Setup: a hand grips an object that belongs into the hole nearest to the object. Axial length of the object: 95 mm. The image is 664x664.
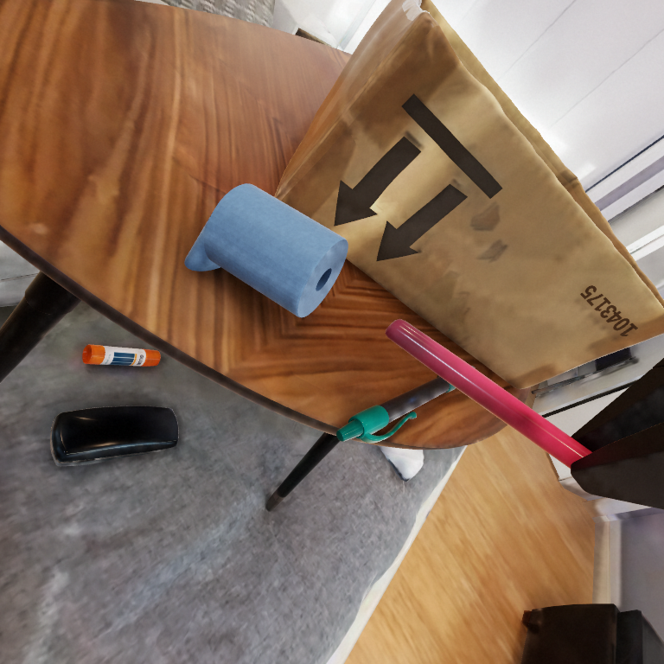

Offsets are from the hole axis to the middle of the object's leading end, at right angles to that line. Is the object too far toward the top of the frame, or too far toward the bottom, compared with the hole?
Too far toward the bottom

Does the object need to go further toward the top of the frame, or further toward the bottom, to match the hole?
Further toward the top

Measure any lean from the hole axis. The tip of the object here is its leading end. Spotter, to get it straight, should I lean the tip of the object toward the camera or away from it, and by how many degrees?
Away from the camera, 3°

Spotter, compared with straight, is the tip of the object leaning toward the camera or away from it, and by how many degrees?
Toward the camera, 3°

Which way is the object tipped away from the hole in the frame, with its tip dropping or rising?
rising

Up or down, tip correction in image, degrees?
Down 4°
